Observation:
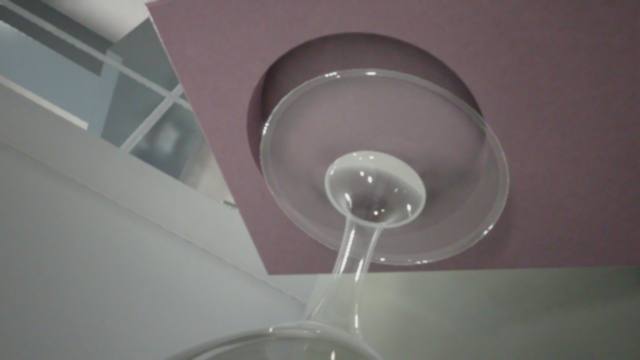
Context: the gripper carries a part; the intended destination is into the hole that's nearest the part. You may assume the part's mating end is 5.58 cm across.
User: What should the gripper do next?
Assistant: Tilt the part's rear end 4° nearer to the camera, pivoting on its leading end. Move the part 0.56 cm to the left and 0.14 cm nearer to the camera. Then push it straight in.
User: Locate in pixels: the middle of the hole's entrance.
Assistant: [361, 147]
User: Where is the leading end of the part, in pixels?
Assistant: [378, 176]
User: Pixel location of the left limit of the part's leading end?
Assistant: [262, 142]
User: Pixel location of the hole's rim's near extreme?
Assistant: [390, 36]
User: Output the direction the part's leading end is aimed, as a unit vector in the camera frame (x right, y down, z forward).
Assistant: [0.27, -0.64, 0.72]
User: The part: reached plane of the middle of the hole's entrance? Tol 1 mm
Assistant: No
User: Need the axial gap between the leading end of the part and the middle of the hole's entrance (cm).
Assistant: 0.70 cm
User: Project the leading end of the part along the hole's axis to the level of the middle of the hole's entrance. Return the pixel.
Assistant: [382, 158]
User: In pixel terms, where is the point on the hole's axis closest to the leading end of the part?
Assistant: [356, 164]
